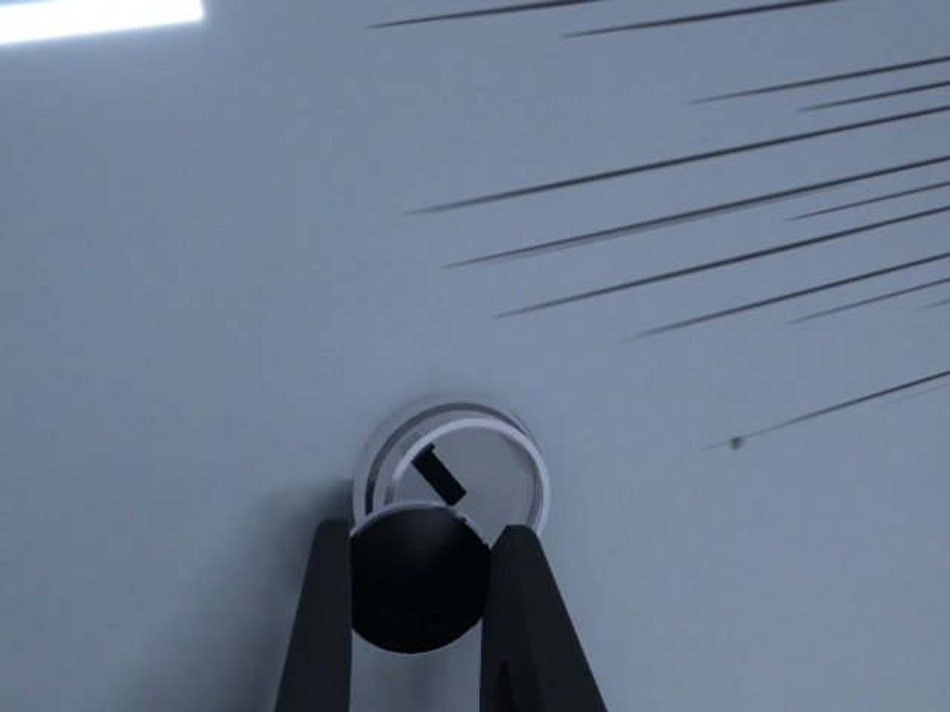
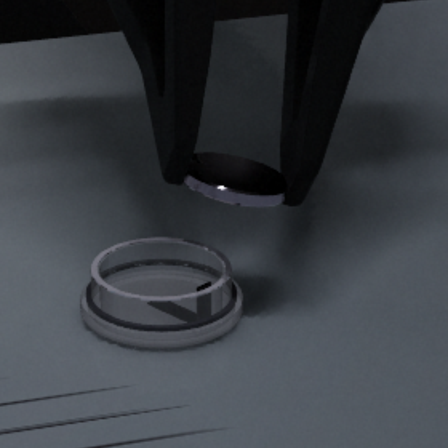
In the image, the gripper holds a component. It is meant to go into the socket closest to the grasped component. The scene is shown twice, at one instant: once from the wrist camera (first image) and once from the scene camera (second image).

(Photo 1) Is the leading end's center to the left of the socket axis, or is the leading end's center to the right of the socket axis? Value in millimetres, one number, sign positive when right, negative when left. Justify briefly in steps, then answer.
Leading end at (412, 571), socket at (469, 505)
Gap along the axis ≈ 13.6 mm
Pushed straight in, it lands at (380, 537)
Its miss has a component of 89.6 px left
Scale that way ≈ 6.81 px/mm
Offset = 89.6 / 6.81 = 13.2 mm
Final answer: -13.2
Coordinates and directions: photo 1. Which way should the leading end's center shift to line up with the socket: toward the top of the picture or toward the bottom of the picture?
up
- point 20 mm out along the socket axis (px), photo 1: (529, 551)
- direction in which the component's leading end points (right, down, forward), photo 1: [-0.17, -0.21, 0.96]
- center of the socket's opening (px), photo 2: (161, 267)
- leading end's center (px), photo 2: (231, 188)
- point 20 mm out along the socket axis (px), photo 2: (160, 165)
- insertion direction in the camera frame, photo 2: [0.03, 0.91, 0.41]
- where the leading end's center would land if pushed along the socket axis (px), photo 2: (230, 256)
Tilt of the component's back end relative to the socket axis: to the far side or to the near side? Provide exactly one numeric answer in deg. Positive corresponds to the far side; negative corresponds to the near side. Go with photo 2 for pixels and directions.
+4
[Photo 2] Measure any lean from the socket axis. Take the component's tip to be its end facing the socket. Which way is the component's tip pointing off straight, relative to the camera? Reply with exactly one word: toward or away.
toward
